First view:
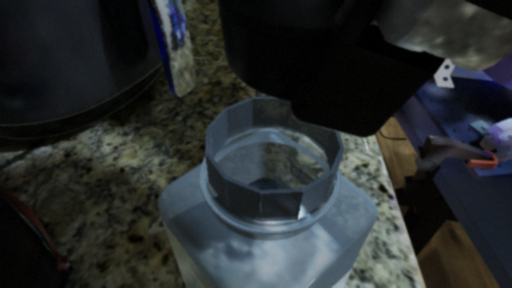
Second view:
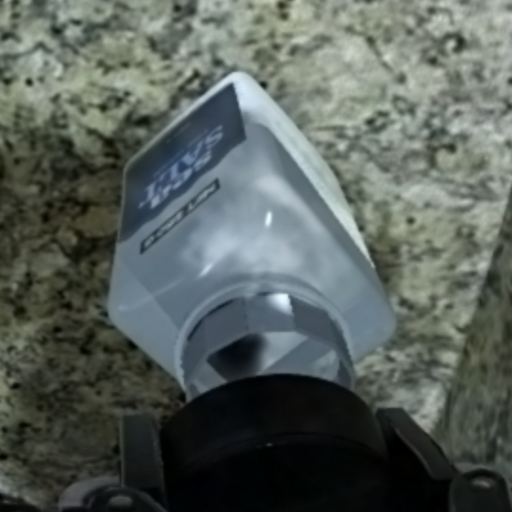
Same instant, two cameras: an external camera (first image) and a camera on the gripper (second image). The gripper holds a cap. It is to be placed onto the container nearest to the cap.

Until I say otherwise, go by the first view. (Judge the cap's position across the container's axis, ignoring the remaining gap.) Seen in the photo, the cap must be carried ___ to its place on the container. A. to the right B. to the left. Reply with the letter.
B
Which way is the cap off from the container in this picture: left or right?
right
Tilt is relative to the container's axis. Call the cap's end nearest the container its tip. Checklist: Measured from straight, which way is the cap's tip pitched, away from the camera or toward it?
The tip is pitched 4° away from the camera.
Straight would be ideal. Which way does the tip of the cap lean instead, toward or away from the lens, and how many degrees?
Away from the lens, 4°
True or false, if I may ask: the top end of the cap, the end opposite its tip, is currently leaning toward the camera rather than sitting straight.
True
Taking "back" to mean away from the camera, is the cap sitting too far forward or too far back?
too far back
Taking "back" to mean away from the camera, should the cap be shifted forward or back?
forward
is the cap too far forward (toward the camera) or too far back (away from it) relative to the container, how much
too far back, 7.2 mm
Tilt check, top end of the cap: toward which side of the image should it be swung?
Right
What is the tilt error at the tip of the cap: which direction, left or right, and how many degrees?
Right, 5°
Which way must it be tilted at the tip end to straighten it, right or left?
left
